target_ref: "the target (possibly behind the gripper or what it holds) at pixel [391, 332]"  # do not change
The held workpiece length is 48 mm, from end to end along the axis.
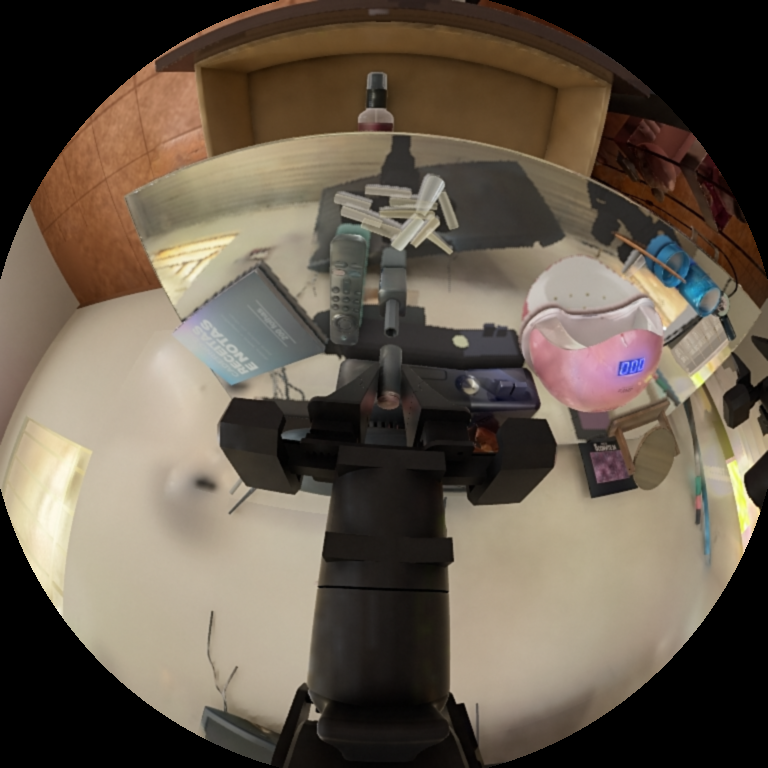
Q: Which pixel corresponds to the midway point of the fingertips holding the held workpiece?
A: [391, 367]
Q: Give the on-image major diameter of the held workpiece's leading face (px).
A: 22
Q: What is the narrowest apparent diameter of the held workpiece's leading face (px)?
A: 13
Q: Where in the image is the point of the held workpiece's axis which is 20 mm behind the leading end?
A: [389, 372]
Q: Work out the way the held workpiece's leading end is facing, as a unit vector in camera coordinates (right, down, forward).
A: [0.06, -0.87, 0.49]
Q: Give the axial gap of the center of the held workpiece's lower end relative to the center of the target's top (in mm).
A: 23.1
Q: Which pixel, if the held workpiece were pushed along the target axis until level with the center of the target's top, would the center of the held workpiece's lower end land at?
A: [391, 331]
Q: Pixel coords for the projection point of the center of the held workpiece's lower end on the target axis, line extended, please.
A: [390, 352]
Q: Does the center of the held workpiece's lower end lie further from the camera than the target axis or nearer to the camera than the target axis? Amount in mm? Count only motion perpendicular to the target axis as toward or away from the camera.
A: 1.7 mm nearer
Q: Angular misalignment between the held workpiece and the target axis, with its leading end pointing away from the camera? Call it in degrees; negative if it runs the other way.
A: -7
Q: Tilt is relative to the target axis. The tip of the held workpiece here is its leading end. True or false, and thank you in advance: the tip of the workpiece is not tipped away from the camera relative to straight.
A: True
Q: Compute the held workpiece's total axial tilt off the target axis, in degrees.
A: 7
